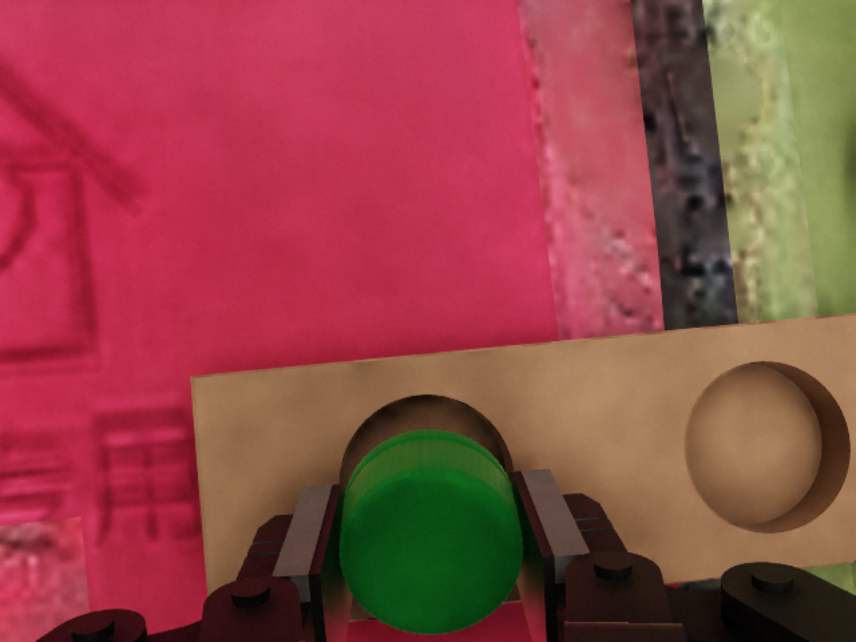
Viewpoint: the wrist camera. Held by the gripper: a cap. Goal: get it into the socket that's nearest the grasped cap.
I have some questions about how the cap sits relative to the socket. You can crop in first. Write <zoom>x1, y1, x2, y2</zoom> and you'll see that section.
<zoom>210, 202, 650, 642</zoom>
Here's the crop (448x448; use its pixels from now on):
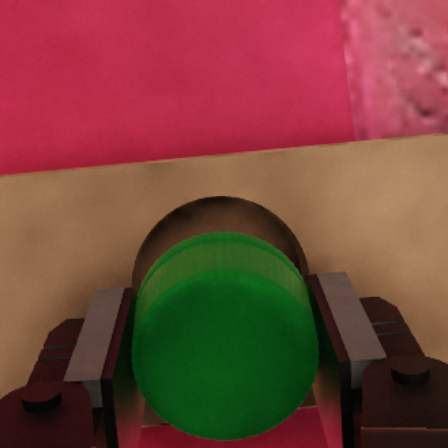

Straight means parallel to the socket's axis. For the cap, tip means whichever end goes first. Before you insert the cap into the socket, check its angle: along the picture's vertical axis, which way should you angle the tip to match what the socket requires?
Down

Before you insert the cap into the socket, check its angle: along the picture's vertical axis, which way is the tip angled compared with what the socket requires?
Up

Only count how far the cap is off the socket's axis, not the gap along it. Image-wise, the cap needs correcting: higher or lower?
Higher

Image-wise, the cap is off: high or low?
Low

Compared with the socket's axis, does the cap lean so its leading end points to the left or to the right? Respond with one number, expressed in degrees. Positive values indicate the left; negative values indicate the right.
-2

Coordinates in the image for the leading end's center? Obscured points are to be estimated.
(223, 311)

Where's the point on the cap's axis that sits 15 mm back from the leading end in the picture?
(225, 354)

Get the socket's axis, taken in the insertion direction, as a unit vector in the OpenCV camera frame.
[-0.07, 0.07, 1.00]

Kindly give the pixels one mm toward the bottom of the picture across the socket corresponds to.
5.5

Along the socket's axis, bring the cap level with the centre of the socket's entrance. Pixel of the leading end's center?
(221, 307)

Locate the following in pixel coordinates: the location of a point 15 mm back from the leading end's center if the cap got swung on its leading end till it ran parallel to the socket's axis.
(229, 324)
